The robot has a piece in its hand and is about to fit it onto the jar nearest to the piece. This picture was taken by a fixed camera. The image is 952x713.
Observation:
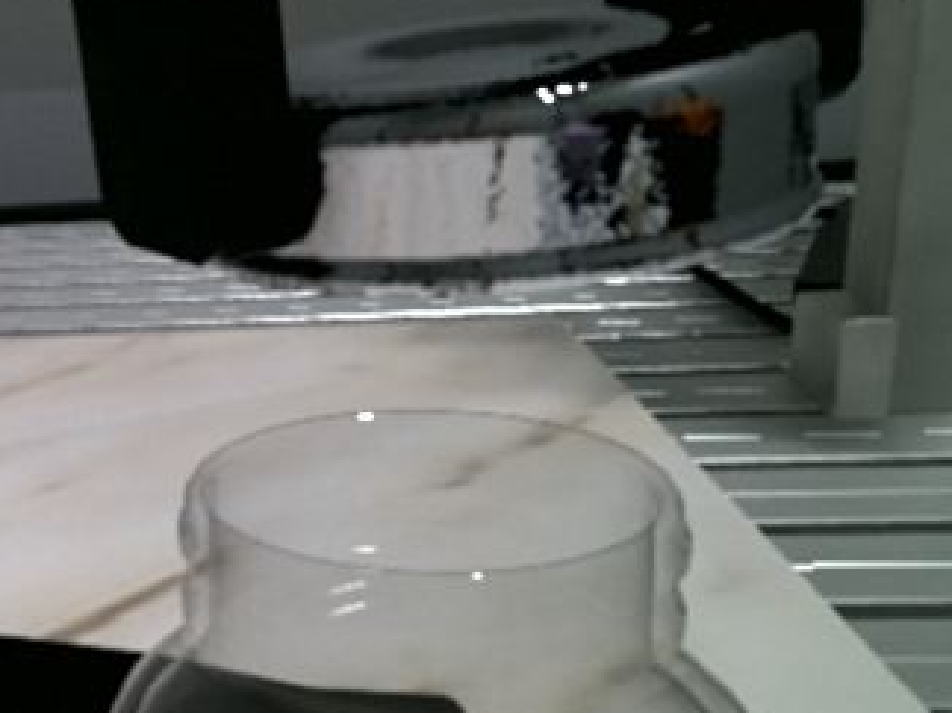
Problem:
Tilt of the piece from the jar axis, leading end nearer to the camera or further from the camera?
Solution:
Further

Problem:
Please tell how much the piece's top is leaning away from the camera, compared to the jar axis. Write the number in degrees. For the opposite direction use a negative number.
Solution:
-3

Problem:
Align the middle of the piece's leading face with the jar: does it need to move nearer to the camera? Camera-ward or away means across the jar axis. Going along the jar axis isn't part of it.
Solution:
No

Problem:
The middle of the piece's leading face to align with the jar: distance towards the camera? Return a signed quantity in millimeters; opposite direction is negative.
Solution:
-5.4

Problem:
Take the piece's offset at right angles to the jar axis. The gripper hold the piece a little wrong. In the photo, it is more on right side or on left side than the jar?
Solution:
Right side
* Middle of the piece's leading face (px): (481, 213)
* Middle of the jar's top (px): (422, 480)
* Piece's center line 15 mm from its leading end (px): (475, 41)
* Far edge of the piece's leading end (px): (477, 157)
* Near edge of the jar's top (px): (416, 580)
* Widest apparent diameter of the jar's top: 502 px
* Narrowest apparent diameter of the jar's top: 170 px
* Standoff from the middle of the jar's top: 27.5 mm
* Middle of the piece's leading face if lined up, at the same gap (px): (425, 205)
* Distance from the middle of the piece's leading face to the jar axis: 7.3 mm
